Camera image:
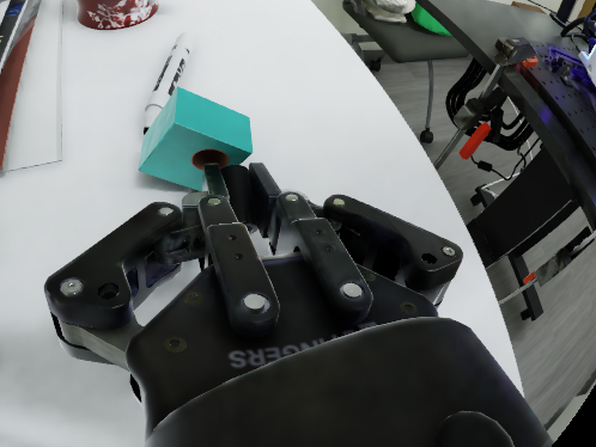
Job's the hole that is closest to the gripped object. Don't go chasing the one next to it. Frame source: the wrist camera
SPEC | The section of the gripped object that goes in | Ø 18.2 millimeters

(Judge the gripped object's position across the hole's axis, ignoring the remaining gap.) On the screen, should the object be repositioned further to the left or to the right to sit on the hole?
It should be repositioned further to the left.
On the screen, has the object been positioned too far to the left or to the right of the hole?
It has been positioned too far to the right.
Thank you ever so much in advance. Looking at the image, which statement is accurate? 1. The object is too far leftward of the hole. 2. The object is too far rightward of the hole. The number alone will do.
2
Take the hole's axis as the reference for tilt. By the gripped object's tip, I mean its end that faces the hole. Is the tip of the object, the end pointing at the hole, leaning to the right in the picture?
No
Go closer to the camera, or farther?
Closer.
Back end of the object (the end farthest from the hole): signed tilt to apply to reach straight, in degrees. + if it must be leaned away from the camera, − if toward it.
-5°
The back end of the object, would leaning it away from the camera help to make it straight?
No
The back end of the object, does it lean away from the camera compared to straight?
Yes
